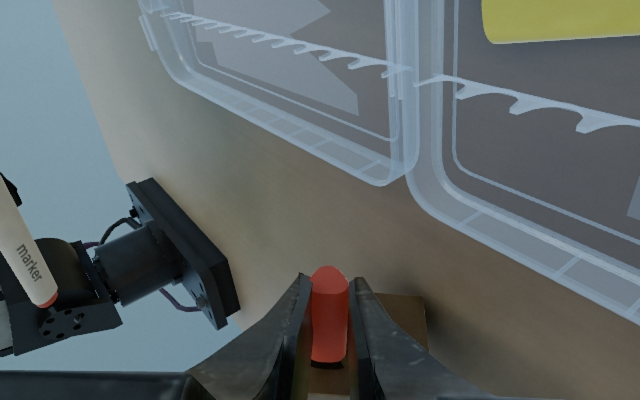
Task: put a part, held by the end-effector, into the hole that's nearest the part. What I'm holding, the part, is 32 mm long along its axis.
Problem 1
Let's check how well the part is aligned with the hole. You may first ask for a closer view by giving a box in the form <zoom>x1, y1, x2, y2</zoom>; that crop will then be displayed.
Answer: <zoom>240, 220, 420, 400</zoom>
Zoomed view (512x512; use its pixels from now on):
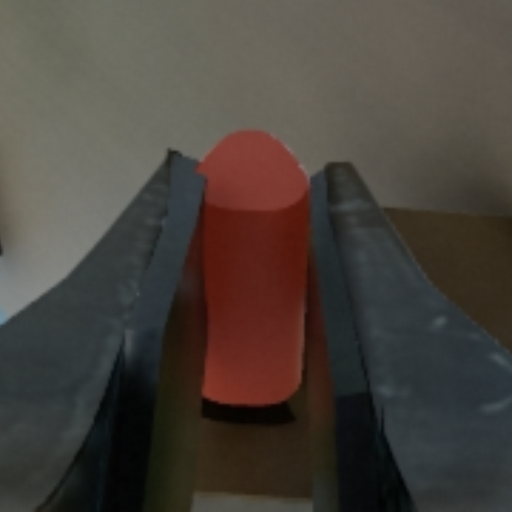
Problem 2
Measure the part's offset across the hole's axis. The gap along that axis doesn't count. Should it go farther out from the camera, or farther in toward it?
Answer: Farther out from the camera, 3.3 mm.
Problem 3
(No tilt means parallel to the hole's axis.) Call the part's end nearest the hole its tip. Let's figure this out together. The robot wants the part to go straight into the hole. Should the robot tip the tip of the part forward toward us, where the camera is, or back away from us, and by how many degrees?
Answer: Back away from us, 10 degrees.
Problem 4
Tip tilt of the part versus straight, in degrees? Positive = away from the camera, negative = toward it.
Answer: -10°
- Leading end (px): [246, 363]
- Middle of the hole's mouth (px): [247, 360]
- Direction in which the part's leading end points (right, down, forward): [0.00, 0.79, 0.61]
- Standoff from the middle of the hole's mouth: 6.3 mm
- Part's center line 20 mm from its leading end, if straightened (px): [264, 282]
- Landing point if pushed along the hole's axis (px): [240, 385]
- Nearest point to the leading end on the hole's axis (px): [252, 337]
